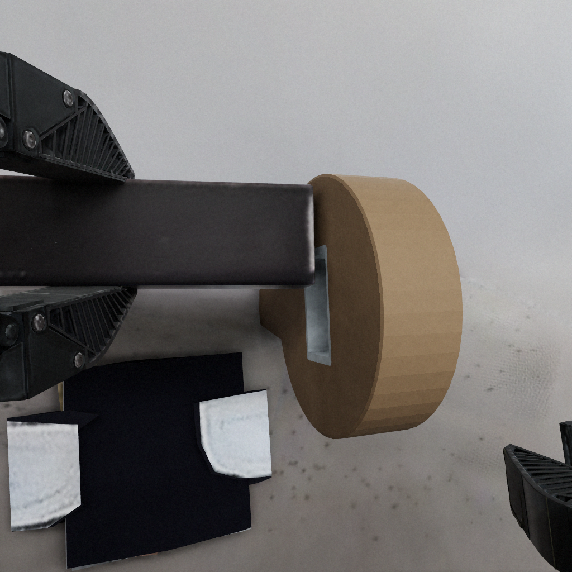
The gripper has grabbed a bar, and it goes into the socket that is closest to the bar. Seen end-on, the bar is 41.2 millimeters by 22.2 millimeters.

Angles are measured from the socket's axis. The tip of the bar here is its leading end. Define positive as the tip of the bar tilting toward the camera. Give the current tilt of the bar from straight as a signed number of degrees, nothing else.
10

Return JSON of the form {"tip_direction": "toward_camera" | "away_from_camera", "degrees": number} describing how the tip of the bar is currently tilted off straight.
{"tip_direction": "toward_camera", "degrees": 10}

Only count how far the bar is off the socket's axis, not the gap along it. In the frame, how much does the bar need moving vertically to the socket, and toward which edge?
28.6 mm, toward the bottom edge

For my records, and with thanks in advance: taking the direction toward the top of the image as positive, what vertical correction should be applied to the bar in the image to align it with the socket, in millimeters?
-28.6 mm

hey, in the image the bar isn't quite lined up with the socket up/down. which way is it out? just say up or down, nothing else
up
